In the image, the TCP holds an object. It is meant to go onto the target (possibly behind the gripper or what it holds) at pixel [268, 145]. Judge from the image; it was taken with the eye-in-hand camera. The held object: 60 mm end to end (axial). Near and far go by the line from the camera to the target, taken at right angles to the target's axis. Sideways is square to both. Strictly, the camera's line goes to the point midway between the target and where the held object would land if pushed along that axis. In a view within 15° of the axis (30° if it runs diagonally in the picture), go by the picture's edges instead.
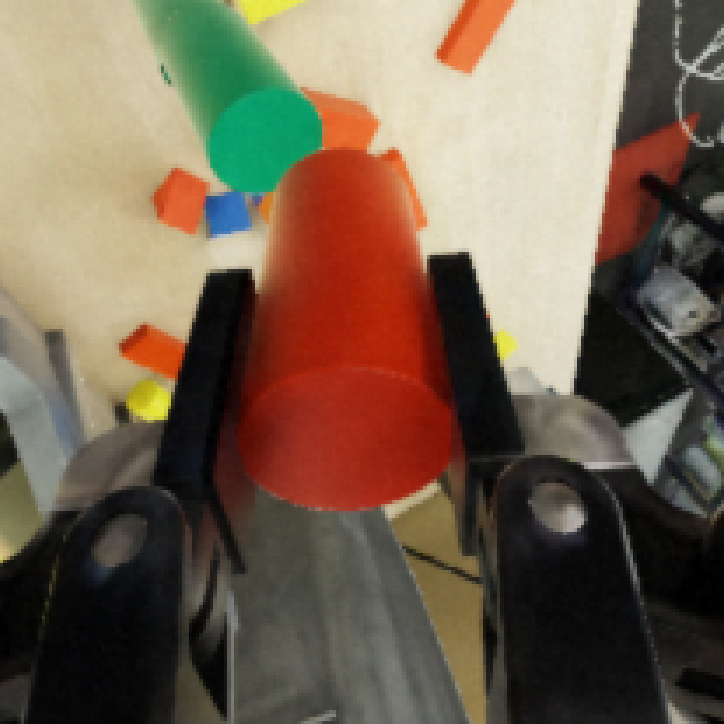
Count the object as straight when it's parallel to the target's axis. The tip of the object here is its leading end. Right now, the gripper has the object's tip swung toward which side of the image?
Right
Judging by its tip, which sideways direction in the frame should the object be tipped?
Left
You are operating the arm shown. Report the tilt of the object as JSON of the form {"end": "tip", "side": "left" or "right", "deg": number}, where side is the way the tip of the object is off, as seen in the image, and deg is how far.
{"end": "tip", "side": "right", "deg": 17}
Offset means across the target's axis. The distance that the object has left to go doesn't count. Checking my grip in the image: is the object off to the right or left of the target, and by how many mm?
Right, 6 mm
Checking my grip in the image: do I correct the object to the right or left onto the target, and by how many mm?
Left, 6 mm
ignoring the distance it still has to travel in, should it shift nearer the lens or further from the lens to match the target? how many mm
nearer the lens, 3 mm
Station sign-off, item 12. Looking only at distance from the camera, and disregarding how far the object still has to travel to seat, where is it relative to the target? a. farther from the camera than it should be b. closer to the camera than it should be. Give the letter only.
a
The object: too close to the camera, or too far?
Too far
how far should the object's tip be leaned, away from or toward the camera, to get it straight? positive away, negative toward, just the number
-17°
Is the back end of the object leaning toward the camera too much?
Yes
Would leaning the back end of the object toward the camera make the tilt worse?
Yes
